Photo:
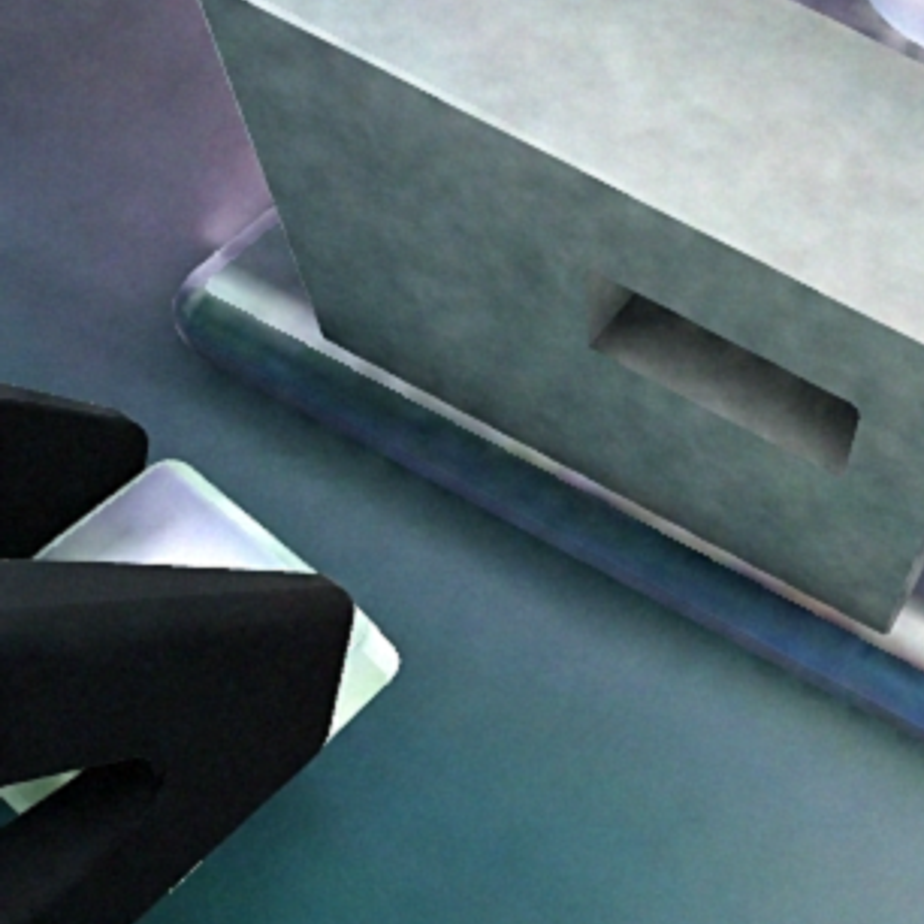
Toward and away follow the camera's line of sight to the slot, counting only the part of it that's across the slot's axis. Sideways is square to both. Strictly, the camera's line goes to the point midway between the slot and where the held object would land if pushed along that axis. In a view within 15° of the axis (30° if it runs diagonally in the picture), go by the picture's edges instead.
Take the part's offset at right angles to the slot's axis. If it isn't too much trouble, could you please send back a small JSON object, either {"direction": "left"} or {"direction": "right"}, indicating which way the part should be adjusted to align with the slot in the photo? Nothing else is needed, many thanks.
{"direction": "right"}
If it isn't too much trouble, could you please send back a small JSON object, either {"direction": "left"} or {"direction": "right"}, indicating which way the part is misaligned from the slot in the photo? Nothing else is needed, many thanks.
{"direction": "left"}
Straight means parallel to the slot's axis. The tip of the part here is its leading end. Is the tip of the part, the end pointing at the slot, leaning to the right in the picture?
Yes
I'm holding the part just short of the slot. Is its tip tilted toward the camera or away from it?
Toward the camera.
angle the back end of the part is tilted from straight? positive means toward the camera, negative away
-9°
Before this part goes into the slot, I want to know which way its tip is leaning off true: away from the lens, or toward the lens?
Toward the lens
